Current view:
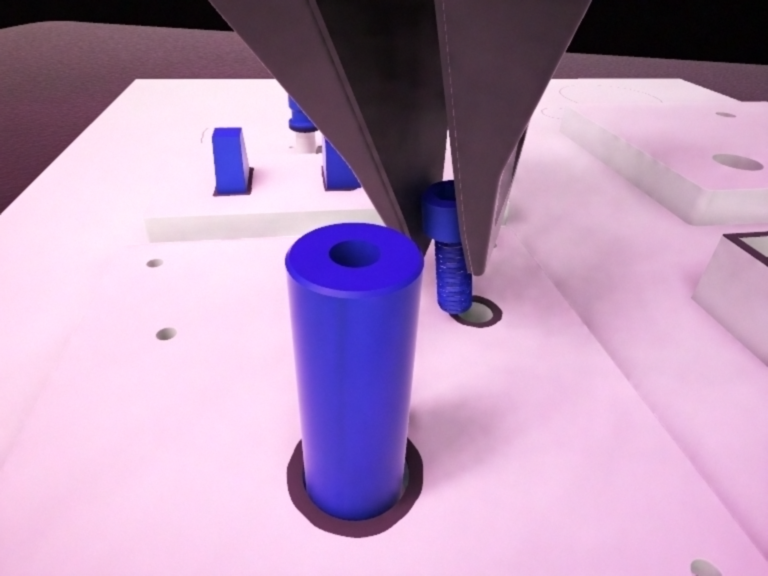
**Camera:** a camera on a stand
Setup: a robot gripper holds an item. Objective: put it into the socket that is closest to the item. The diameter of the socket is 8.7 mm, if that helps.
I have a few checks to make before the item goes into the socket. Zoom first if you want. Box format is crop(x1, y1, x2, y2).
crop(350, 160, 530, 340)
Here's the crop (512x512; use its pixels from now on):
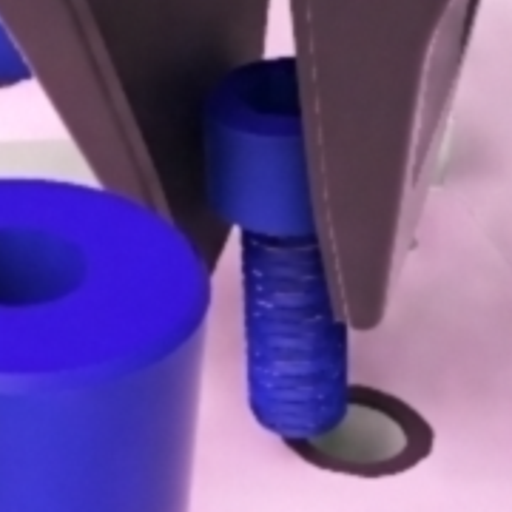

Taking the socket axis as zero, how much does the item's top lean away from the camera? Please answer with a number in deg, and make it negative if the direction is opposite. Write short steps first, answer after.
If it were straight, the item would be seen about 54° from end-on
It's seen about 51° from end-on
Its top leans 54 - 51 = 3° closer to the camera, so its lower end points farther from the camera
=> -3

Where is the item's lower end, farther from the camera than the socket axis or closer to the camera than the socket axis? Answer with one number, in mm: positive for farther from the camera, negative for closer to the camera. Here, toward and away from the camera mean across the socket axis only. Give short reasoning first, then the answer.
Lower end at (298, 406), socket at (354, 428)
Gap along the axis ≈ 2.3 mm
Pushed straight in, it lands at (294, 428)
Its miss has a component of 10.1 px closer to the camera
Scale that way ≈ 7.39 px/mm
Offset = 10.1 / 7.39 = 1.4 mm
=> -1.4

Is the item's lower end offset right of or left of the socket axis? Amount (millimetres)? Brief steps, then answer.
Lower end at (298, 406), socket at (354, 428)
Gap along the axis ≈ 2.3 mm
Pushed straight in, it lands at (294, 428)
Its miss has a component of 58.7 px left
Scale that way ≈ 12.41 px/mm
Offset = 58.7 / 12.41 = 4.7 mm
=> left, 4.7 mm

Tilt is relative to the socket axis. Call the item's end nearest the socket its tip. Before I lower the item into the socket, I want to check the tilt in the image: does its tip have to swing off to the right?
No
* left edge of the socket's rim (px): (300, 419)
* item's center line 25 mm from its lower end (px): (291, 129)
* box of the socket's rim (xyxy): [301, 396, 406, 462]
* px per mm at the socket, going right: 12.4
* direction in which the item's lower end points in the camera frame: [0.10, 0.79, 0.60]
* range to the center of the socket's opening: 11.7 cm
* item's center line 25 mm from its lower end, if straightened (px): (340, 122)
